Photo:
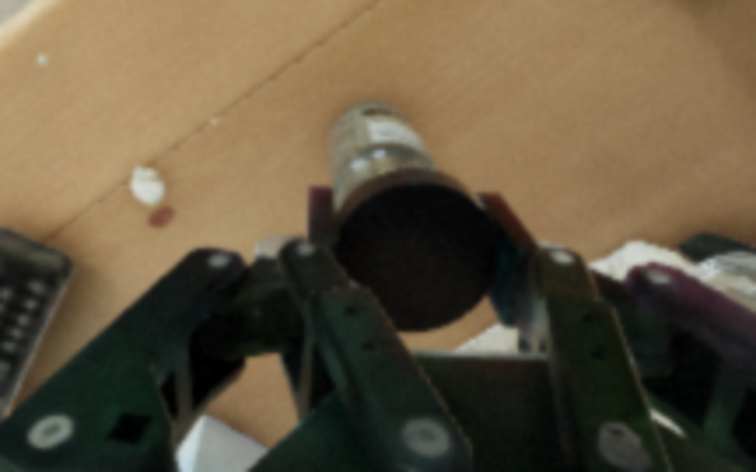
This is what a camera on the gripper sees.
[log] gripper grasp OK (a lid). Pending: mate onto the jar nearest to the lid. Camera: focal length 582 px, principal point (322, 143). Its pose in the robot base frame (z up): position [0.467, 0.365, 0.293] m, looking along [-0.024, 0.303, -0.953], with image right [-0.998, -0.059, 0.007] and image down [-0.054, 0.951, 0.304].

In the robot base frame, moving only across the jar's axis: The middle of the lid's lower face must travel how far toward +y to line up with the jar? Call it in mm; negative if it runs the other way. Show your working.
Move to the right ≈ -2.5 mm, along [-0.93, -0.36, 0.00]
Move further from the camera ≈ 5.9 mm, along [-0.36, 0.93, 0.00]
y: -2.5 × -0.36 + 5.9 × 0.93 = 6.4 mm
So: 6.4
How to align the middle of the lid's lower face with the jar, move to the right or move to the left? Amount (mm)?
left, 2.5 mm
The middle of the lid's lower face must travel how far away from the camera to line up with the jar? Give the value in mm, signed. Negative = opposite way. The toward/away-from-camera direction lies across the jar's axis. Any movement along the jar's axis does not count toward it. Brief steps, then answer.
Leading end at (409, 242), jar at (393, 221)
Gap along the axis ≈ 26.8 mm
Pushed straight on, it lands at (396, 202)
Its miss has a component of 17.0 px nearer to the camera
Scale that way ≈ 2.89 px/mm
Offset = 17.0 / 2.89 = 5.9 mm
So: 5.9
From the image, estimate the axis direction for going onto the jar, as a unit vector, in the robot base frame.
[0.00, 0.00, -1.00]
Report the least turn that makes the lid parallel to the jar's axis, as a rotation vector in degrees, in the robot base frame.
[0, 0, 0]
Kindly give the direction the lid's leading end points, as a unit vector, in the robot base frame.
[0.00, 0.00, -1.00]
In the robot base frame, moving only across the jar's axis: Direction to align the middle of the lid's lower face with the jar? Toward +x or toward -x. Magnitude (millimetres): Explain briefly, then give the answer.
Move to the right ≈ -2.5 mm, along [-0.93, -0.36, 0.00]
Move further from the camera ≈ 5.9 mm, along [-0.36, 0.93, 0.00]
x: -2.5 × -0.93 + 5.9 × -0.36 = 0.2 mm
So: +x, 0.2 mm
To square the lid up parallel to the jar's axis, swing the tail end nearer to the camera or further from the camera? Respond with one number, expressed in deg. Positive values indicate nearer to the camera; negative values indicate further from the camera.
0
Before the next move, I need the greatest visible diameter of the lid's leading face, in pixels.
161 px
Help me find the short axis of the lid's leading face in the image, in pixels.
143 px
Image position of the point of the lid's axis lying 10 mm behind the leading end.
(415, 260)
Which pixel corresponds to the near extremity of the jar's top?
(378, 170)
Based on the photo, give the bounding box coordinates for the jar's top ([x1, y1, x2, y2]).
[337, 168, 449, 271]
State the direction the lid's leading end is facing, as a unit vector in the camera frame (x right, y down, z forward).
[-0.01, -0.31, 0.95]
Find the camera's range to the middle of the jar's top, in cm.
18.8 cm
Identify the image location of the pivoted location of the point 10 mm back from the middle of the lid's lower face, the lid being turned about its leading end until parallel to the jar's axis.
(415, 260)
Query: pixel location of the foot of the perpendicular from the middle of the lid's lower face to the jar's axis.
(405, 263)
